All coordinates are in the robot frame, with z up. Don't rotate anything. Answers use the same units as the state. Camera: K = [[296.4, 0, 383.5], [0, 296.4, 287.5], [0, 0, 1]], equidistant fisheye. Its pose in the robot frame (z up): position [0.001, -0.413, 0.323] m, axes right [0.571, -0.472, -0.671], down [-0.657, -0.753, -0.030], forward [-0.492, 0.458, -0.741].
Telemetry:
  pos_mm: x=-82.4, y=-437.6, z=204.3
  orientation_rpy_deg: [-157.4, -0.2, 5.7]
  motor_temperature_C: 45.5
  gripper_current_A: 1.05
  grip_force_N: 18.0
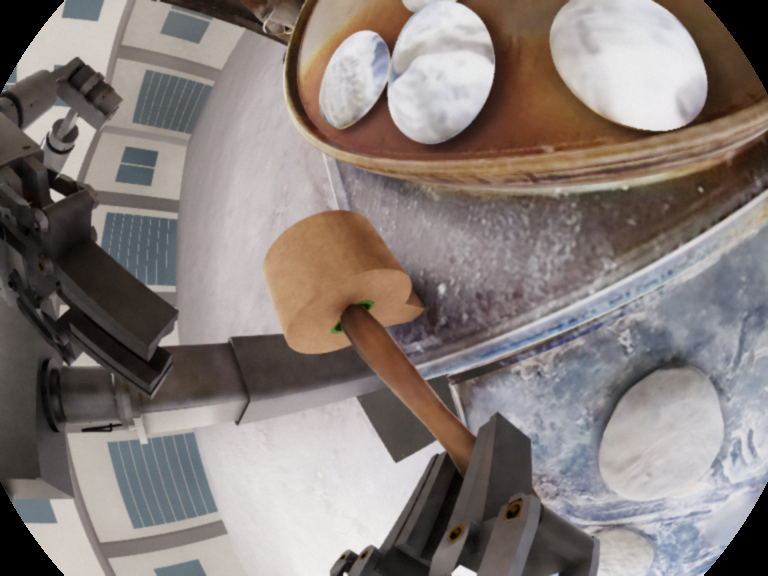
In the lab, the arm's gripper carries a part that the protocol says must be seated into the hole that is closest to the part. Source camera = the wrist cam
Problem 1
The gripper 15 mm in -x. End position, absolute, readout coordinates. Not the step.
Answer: x=-97.4, y=-437.6, z=204.3
